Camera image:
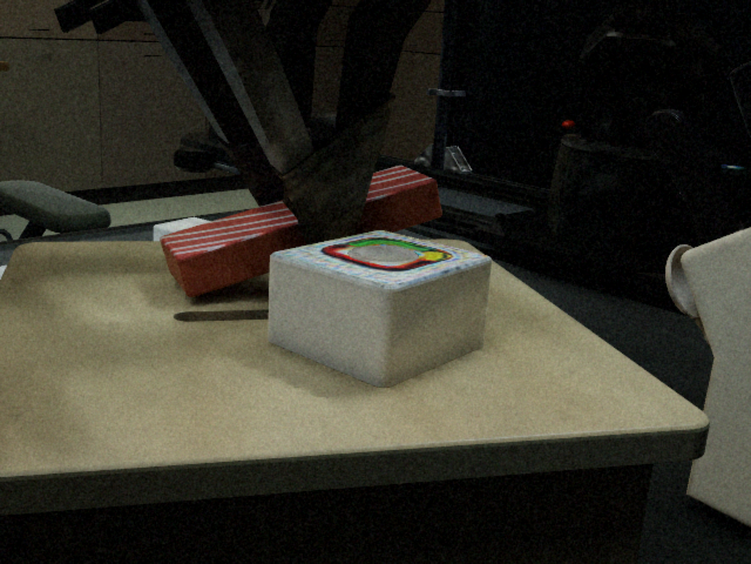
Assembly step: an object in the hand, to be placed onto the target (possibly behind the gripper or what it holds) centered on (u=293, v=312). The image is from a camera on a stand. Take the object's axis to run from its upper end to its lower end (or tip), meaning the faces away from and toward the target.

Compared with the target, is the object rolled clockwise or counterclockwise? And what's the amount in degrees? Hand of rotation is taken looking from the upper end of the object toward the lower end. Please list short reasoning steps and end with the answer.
Across its lower end, its midline runs from (178, 286) to (425, 207)
Matched to the target, that would run from (175, 279) to (432, 212)
So it's rolled about 9° counterclockwise
So: counterclockwise, 9°
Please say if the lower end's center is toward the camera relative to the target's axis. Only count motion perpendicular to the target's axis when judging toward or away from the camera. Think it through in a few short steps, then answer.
Lower end at (307, 245), target at (293, 312)
Gap along the axis ≈ 11.3 mm
Pushed straight on, it lands at (305, 283)
Its miss has a component of 29.4 px away from the camera
Scale that way ≈ 1.14 px/mm
Offset = 29.4 / 1.14 = 25.8 mm
So: no
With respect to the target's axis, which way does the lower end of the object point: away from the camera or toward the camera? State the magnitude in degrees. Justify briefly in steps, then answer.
Lower end at (307, 245)
10 mm back along its center line: (299, 211)
If it were straight, that would be at (308, 210)
The difference has a component of 0.7 px toward the camera
At about 0.78 px/mm, that's 0.7 / 0.78 = 0.9 mm
Its upper end leans asin(0.9 / 10) = 5° that way, so its lower end points away from the camera
So: away, 5°
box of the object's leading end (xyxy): [169, 198, 444, 300]
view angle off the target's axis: 71°
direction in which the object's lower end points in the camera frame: [0.18, 0.91, 0.39]
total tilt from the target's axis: 15°
